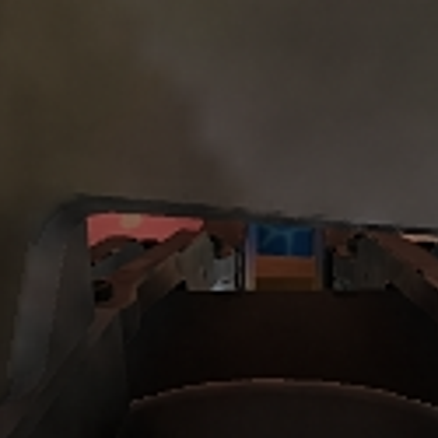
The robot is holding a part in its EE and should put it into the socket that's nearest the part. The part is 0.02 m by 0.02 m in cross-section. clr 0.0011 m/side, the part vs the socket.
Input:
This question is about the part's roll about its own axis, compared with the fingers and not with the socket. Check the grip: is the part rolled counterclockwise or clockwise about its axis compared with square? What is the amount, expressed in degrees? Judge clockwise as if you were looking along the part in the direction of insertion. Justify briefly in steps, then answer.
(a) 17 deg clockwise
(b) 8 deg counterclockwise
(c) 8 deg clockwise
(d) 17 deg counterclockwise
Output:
Across its leading end, its midline runs from (261, 248) to (319, 252)
Square in the fingers, that would run from (259, 250) to (320, 250)
So it's rolled about 17° clockwise
Answer: a

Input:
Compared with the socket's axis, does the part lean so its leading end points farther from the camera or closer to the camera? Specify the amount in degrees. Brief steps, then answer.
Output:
If it were straight, the part would be seen about 79° from end-on
It's seen about 78° from end-on
Its rear end leans 79 - 78 = 1° closer to the camera, so its leading end points farther from the camera
Answer: farther, 1 deg
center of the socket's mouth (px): (283, 285)
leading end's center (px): (289, 250)
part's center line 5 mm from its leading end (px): (289, 235)
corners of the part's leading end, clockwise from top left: (250, 254), (270, 243), (326, 247), (311, 259)
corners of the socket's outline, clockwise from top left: (253, 277), (313, 277), (317, 293), (250, 293)
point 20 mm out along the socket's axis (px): (283, 228)
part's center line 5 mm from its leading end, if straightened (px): (289, 235)
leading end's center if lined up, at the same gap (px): (283, 246)
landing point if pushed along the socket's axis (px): (289, 290)
